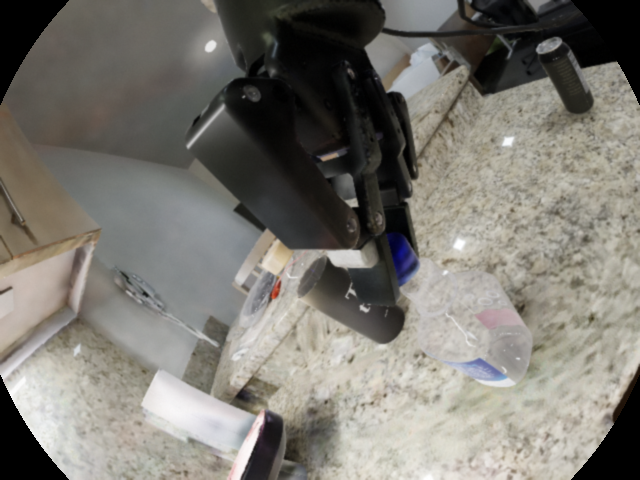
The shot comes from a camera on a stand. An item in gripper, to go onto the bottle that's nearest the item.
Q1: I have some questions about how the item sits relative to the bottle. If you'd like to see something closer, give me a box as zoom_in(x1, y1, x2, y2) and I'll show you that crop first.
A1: zoom_in(330, 210, 460, 340)
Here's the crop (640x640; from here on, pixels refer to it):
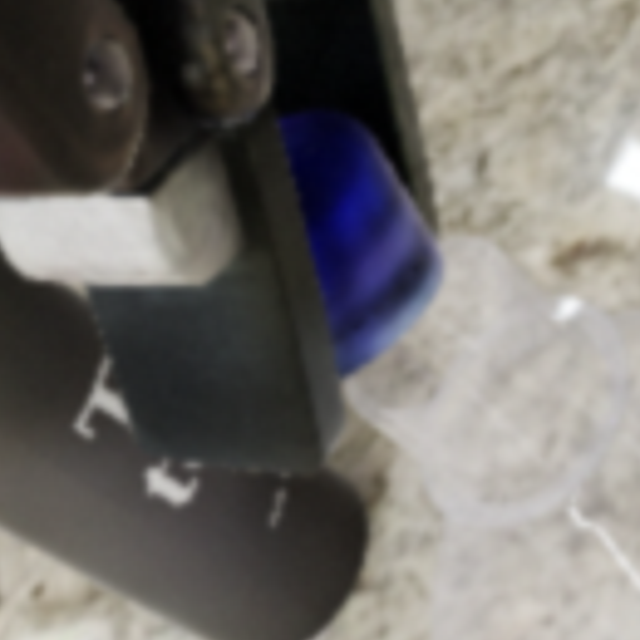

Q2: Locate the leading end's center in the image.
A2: (323, 324)

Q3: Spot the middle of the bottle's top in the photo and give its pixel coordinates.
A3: (424, 327)

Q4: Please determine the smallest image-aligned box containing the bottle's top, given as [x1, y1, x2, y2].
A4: [342, 234, 512, 424]

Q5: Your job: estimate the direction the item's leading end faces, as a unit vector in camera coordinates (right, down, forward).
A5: [0.55, 0.83, 0.10]

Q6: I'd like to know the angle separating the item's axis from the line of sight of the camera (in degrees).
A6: 67

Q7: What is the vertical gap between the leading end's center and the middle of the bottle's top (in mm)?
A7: 13

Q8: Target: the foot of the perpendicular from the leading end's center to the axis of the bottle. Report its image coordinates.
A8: (355, 270)

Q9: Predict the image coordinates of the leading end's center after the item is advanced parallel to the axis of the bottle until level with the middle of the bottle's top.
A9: (393, 378)

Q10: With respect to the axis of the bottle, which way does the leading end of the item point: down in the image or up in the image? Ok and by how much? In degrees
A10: 19 deg down

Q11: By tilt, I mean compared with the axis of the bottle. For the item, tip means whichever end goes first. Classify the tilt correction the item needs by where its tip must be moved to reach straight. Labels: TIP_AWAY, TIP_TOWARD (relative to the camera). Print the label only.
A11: TIP_AWAY

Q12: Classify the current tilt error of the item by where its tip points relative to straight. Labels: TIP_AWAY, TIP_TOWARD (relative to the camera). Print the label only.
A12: TIP_TOWARD

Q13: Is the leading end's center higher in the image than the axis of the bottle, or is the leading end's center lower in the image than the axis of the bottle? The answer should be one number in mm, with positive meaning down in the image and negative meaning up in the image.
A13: 7
